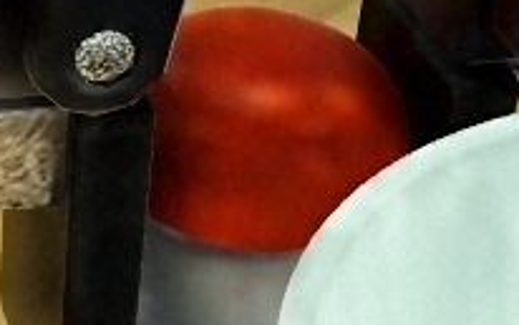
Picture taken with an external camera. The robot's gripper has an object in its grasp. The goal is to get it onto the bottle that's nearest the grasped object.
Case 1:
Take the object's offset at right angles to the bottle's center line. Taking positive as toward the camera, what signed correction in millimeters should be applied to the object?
-2.3 mm
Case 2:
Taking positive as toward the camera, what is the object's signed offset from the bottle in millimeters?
+2.3 mm
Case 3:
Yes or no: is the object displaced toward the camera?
Yes
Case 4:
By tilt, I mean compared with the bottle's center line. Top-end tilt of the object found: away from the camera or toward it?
The top end is tilted 7° toward the camera.
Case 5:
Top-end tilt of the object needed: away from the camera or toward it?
The top end needs tilting 7° away from the camera.
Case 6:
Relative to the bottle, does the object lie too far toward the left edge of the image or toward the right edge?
It lies too far toward the right edge.
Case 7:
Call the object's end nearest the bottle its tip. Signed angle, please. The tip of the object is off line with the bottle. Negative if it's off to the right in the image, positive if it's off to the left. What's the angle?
5°
